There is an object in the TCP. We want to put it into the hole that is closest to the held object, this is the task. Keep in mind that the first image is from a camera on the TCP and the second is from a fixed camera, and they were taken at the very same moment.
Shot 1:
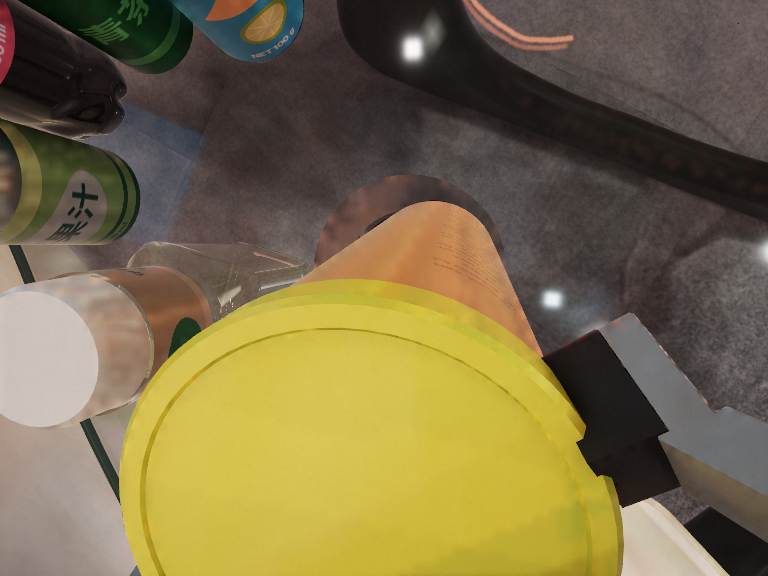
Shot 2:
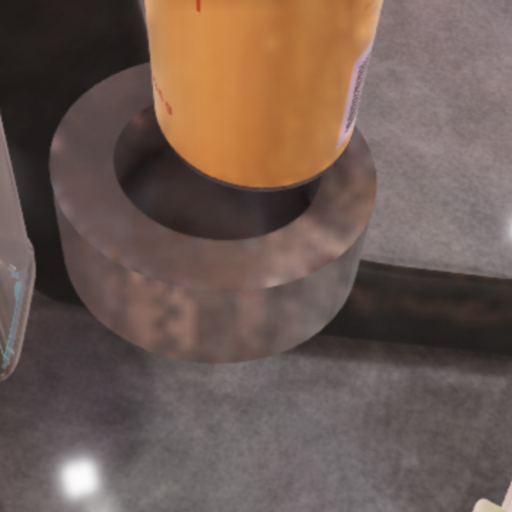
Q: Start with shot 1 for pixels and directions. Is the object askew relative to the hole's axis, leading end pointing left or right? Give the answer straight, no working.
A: Right

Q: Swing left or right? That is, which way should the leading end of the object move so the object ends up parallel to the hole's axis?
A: Left

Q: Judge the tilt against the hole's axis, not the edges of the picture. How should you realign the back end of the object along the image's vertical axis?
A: Tilt it up

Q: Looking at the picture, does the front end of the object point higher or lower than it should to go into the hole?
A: higher

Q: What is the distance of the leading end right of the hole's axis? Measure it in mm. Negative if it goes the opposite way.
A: 14

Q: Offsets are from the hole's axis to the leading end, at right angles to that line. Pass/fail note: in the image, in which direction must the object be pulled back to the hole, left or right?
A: Left

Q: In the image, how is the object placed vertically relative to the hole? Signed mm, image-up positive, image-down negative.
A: +6 mm

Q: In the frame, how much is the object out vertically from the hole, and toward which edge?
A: 6 mm, toward the top edge

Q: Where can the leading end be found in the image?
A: (432, 263)

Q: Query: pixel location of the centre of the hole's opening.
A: (408, 272)

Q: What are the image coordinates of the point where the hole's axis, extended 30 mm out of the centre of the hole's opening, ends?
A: (406, 275)

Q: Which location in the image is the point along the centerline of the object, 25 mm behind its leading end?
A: (429, 273)

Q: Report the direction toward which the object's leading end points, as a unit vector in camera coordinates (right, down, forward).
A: [0.16, -0.24, 0.96]

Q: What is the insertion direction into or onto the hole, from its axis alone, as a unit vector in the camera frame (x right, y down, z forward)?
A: [0.09, -0.09, 0.99]

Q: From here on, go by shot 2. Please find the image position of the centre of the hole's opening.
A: (219, 161)

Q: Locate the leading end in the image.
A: (256, 109)

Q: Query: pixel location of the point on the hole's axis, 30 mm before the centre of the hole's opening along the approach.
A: (223, 95)

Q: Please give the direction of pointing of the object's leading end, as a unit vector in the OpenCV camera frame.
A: [-0.19, 0.40, 0.90]

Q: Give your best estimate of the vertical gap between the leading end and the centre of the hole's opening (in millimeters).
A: 17

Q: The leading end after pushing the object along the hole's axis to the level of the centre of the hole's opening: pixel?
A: (253, 145)

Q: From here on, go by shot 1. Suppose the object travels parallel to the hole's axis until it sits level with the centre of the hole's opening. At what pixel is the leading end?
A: (432, 262)
